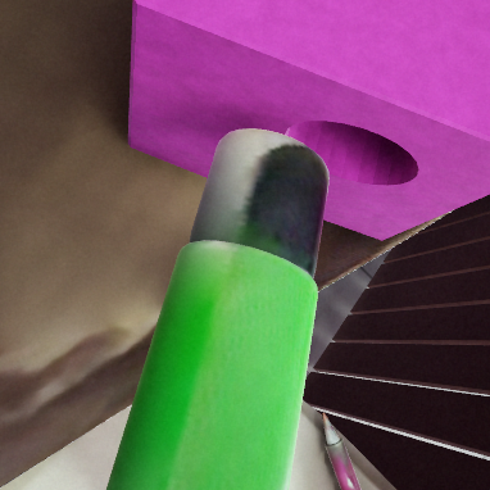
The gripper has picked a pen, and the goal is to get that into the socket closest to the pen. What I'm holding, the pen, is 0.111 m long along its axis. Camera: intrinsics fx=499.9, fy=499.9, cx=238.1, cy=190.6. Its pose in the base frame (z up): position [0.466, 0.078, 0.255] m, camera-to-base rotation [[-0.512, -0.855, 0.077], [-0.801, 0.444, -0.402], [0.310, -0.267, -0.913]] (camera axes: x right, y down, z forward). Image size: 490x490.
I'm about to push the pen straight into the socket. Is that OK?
No. Swing the pen's tail end 3.4 degrees to the left and 8.1 degrees further from the camera, pivoting on its leading end. Move the pen 12.2 mm to the right and 7.4 mm further from the camera. Then slide it straight in.

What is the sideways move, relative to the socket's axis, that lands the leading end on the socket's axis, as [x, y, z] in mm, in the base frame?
[-10.7, -9.2, -2.7]

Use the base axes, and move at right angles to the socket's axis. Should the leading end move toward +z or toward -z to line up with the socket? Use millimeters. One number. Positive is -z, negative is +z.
2.7
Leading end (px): (275, 153)
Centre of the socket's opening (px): (350, 155)
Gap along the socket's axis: 6.8 mm
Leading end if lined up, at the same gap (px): (343, 189)
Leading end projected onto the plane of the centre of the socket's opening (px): (285, 118)
